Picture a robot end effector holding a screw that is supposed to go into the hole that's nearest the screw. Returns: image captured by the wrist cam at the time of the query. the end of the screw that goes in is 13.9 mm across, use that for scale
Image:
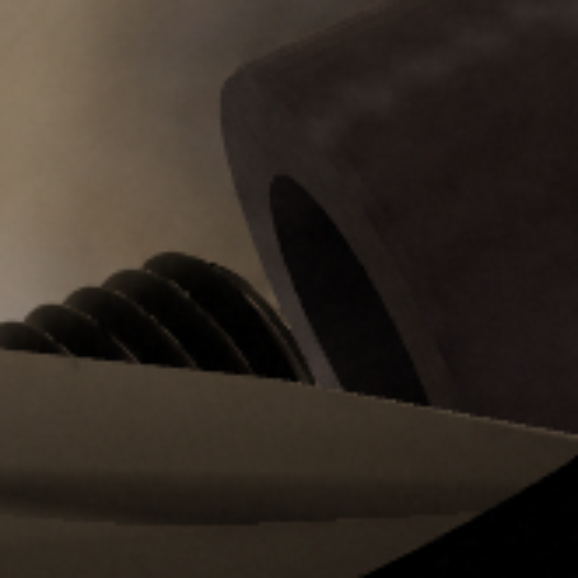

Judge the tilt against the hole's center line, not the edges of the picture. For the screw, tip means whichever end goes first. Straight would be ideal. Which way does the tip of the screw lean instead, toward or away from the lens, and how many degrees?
Away from the lens, 14.6°
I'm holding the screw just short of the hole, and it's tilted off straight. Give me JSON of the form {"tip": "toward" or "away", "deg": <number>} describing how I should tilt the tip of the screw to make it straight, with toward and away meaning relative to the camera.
{"tip": "toward", "deg": 14.6}
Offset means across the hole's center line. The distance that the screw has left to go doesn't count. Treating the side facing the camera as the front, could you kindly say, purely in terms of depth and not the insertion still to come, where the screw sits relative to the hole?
In front of it
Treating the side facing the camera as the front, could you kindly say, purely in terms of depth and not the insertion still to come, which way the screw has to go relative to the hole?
Toward the back
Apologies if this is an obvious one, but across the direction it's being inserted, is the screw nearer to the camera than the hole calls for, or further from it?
nearer
